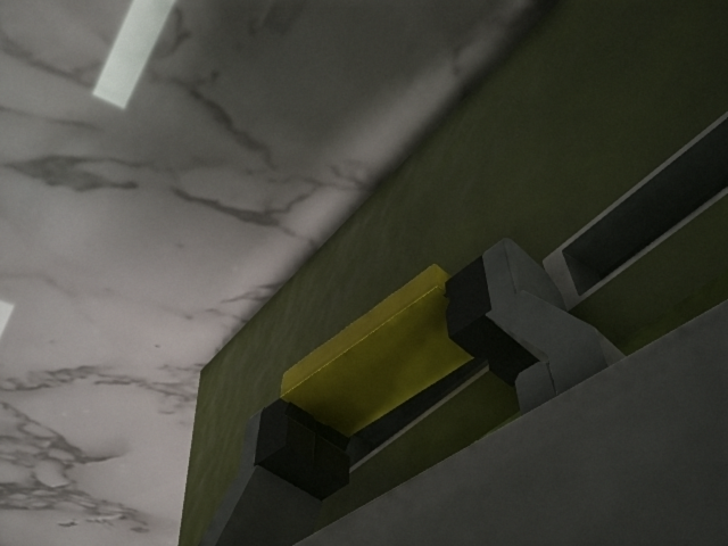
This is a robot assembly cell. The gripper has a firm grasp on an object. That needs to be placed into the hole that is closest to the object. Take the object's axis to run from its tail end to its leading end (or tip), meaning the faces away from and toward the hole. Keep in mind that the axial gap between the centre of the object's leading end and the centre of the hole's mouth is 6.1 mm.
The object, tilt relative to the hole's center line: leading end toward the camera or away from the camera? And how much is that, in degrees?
Away, 1°
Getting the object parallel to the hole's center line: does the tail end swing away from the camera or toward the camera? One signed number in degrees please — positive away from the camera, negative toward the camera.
1
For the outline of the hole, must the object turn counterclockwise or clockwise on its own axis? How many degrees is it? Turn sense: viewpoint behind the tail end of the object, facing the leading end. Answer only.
Clockwise, 1°
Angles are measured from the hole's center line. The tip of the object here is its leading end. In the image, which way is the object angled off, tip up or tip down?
Tip down
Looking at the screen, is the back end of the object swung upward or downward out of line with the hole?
upward
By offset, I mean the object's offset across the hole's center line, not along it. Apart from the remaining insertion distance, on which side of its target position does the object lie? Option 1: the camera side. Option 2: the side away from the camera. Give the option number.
1
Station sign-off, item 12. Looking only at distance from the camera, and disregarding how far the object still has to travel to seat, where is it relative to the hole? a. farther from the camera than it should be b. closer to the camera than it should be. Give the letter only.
b
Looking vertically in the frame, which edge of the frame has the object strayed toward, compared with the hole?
The top edge
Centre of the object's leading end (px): (418, 380)
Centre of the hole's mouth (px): (405, 400)
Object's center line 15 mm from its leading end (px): (368, 344)
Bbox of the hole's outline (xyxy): [338, 317, 489, 475]
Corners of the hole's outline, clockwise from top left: (338, 429), (478, 317), (489, 364), (340, 475)
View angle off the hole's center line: 55°
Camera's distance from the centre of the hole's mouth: 16.8 cm
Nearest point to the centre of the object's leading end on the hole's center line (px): (384, 390)
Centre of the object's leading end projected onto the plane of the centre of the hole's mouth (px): (440, 390)
